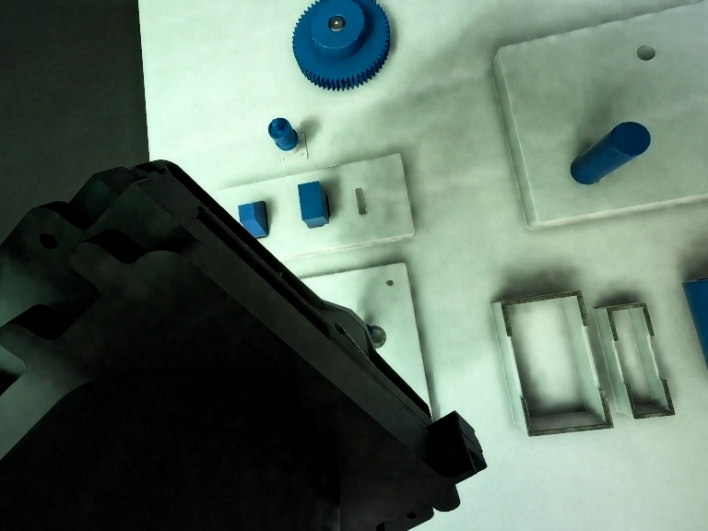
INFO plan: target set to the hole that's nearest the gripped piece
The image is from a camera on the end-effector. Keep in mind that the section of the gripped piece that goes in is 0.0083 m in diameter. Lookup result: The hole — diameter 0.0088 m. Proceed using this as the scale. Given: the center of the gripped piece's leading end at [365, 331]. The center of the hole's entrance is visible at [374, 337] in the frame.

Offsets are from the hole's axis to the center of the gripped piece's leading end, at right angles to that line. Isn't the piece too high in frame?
Yes
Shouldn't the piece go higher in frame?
No
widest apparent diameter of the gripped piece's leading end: 15 px
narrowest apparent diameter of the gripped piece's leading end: 13 px
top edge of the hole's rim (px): [374, 329]
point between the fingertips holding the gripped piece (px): [343, 325]
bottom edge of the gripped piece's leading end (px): [365, 339]
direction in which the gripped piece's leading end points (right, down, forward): [0.44, 0.17, 0.88]
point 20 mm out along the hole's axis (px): [372, 340]
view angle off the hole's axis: 6°
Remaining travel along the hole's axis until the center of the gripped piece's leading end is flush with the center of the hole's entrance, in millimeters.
Can't tell exactly when looking along the axis: probably 0 to 11 mm. A look from the side would settle it.
